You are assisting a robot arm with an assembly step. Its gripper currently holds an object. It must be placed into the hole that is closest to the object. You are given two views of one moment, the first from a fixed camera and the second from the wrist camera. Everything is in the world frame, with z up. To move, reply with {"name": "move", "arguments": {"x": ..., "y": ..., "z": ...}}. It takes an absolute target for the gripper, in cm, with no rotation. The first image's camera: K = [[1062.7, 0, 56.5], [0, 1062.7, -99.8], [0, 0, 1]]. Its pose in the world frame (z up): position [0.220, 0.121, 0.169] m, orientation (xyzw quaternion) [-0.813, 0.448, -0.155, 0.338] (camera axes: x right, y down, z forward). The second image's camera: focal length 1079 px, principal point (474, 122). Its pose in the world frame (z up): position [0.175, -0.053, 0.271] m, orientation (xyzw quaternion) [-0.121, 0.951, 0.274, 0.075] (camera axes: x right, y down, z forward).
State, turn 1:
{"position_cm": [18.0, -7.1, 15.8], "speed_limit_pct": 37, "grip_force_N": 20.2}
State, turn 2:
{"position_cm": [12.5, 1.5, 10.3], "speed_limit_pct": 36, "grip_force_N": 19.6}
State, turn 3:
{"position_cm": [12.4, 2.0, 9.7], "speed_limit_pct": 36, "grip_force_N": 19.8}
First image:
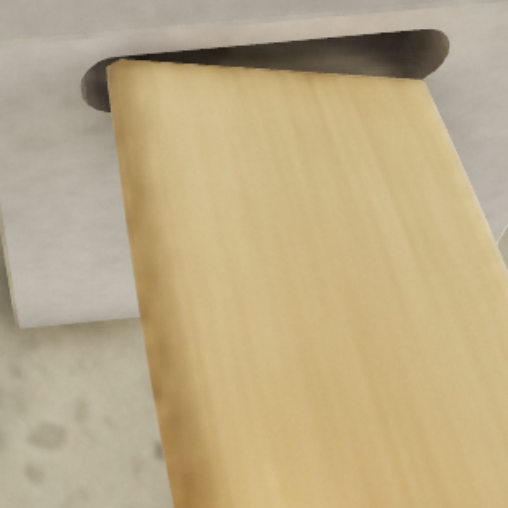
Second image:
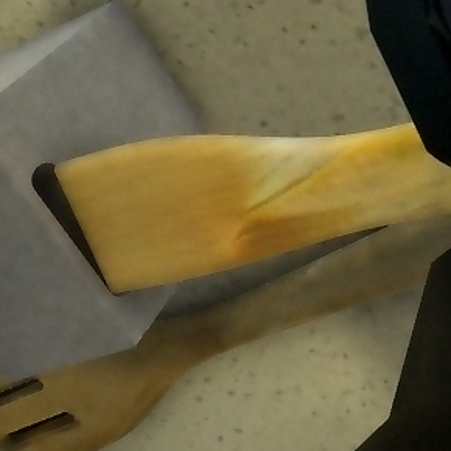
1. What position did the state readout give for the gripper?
[12.4, 2.0, 9.7]

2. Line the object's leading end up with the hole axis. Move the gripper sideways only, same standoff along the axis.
{"name": "move", "arguments": {"x": 12.4, "y": 2.0, "z": 9.7}}
